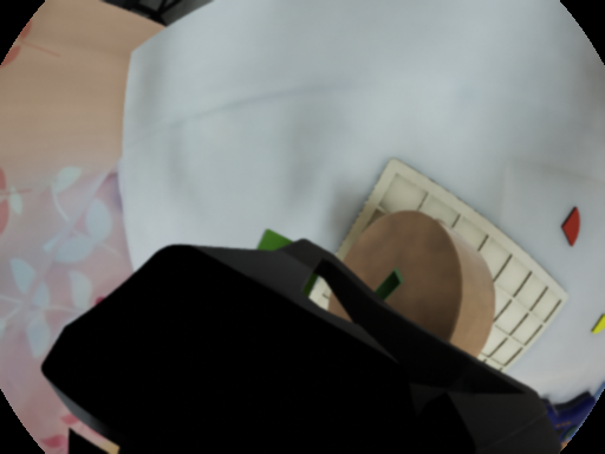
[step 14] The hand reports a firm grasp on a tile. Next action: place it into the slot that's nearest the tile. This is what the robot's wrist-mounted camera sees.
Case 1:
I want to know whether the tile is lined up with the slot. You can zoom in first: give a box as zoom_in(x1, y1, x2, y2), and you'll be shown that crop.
zoom_in(260, 220, 450, 410)
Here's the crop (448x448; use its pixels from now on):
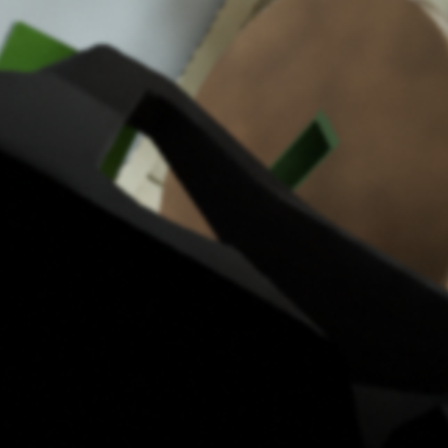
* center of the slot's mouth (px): [274, 185]
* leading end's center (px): [119, 159]
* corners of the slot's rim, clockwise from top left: [315, 118], [331, 148], [234, 244], [225, 215]
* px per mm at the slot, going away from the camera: 3.4
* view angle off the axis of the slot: 49°
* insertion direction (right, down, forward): [0.88, 0.35, 0.31]
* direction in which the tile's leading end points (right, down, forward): [0.84, 0.45, 0.30]
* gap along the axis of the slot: 32.0 mm
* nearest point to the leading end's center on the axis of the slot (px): [125, 143]
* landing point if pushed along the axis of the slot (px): [269, 198]
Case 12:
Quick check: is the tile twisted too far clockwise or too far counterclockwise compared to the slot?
counterclockwise
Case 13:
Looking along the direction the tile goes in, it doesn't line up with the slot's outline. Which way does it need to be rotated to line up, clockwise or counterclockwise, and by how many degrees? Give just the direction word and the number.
clockwise 31
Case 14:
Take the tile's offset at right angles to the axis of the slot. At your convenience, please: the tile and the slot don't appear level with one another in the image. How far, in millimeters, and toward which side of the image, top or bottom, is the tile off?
Toward the bottom, 2.6 mm
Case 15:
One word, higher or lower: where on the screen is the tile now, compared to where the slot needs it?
lower
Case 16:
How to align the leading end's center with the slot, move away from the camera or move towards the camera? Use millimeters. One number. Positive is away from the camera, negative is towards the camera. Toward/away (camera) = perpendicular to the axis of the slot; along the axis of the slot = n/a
-0.5
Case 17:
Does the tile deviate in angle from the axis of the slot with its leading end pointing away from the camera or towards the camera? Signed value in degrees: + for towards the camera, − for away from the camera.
-1
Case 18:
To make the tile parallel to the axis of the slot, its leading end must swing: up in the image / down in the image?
up
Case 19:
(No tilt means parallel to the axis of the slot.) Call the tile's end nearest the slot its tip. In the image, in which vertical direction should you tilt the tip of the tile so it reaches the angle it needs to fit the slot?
Up
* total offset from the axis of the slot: 2.7 mm
